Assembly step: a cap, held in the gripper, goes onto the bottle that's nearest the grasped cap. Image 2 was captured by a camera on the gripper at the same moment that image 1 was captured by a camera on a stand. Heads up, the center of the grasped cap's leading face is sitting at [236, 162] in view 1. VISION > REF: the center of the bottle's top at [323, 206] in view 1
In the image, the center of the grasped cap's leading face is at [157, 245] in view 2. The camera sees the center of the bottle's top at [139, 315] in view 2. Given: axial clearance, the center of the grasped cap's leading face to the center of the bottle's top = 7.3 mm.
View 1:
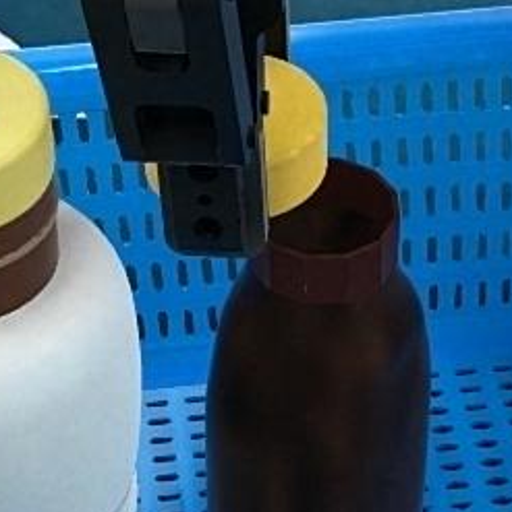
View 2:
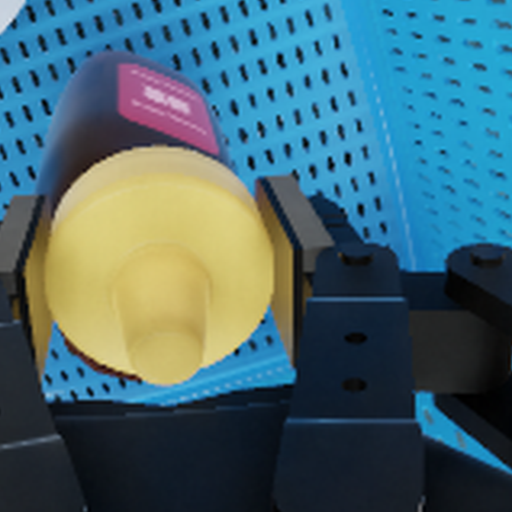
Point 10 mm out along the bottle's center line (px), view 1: [323, 173]
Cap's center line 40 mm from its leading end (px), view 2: [166, 360]
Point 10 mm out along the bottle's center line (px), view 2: [140, 341]
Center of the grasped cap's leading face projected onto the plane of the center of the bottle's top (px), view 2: [155, 229]
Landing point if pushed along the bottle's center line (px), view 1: [236, 187]

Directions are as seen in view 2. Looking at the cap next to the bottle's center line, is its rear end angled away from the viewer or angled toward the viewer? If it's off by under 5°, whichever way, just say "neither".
neither

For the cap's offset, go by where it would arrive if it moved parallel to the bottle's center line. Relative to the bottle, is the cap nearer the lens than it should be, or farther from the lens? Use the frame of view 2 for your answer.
Nearer

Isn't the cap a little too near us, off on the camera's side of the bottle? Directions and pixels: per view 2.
Yes

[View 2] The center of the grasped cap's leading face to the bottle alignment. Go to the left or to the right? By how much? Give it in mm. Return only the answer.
Left, 4.3 mm
